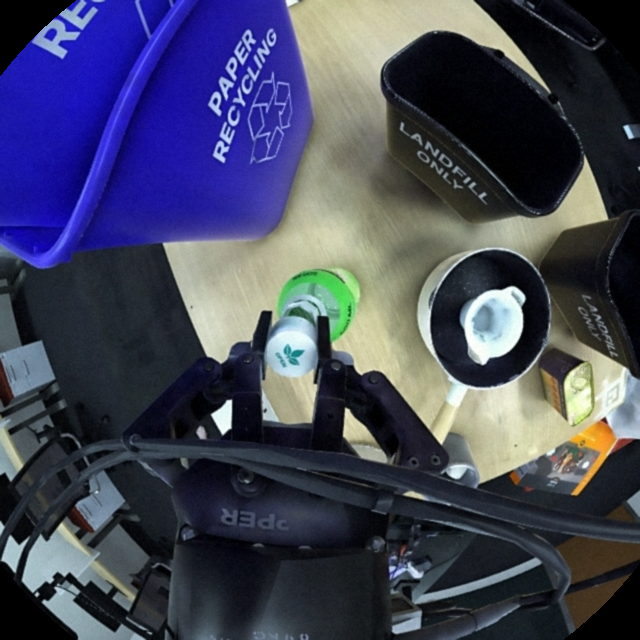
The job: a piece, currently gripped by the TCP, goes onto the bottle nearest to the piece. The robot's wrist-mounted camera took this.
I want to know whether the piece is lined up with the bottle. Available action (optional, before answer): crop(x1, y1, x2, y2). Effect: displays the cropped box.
crop(250, 290, 350, 390)
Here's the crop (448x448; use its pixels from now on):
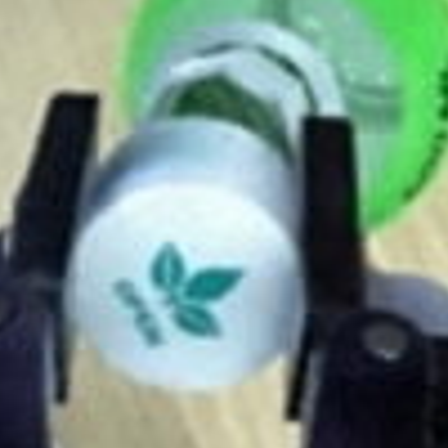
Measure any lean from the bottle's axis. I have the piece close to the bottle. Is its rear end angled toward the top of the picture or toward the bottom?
Bottom
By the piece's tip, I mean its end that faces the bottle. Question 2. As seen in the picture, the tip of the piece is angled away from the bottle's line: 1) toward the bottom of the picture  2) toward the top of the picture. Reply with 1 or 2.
2
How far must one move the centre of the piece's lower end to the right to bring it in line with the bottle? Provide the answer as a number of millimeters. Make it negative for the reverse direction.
0.3
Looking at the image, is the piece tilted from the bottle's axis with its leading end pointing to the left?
yes
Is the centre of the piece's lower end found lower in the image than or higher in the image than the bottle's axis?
lower
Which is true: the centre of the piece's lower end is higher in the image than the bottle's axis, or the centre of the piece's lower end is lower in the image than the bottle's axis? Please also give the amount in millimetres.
lower, 8.1 mm
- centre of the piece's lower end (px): (193, 217)
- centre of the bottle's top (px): (210, 147)
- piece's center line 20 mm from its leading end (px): (187, 291)
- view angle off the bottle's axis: 19°
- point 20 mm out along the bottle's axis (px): (170, 178)
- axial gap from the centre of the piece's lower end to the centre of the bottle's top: 8.3 mm
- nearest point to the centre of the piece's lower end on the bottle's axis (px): (194, 159)
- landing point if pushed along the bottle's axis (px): (209, 202)
